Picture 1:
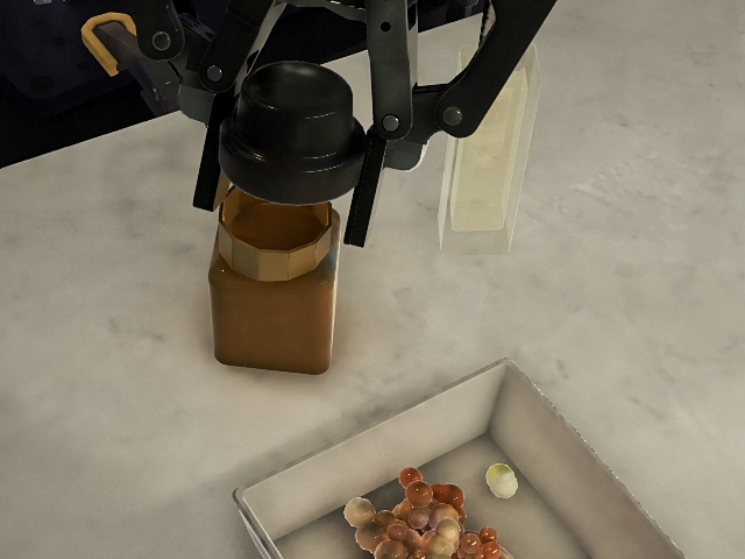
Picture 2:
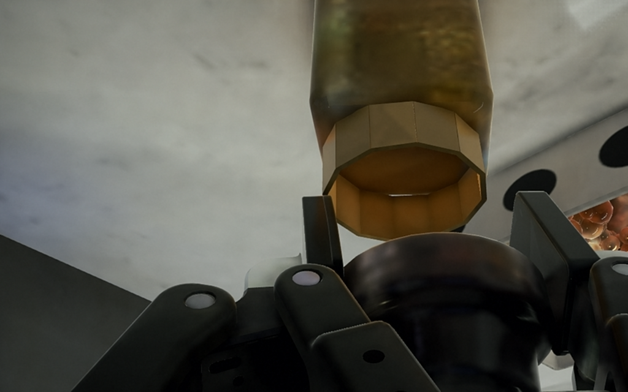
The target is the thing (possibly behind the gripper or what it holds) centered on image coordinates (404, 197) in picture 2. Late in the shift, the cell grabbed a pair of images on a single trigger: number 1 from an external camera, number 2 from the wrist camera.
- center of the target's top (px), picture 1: [275, 211]
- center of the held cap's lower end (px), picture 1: [291, 167]
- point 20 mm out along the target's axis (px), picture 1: [277, 168]
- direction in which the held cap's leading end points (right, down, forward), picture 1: [-0.09, 0.75, 0.65]
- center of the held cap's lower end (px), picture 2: [434, 291]
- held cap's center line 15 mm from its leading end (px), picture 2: [440, 351]
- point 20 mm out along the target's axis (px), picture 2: [410, 269]
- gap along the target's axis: 2.41 cm
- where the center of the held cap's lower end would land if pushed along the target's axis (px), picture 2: [425, 204]
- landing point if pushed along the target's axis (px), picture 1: [288, 220]
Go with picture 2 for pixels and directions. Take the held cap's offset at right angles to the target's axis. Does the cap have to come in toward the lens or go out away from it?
in
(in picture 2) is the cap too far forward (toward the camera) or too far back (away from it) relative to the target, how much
too far back, 3.5 mm
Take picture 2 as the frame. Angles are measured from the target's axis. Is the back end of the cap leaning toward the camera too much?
Yes
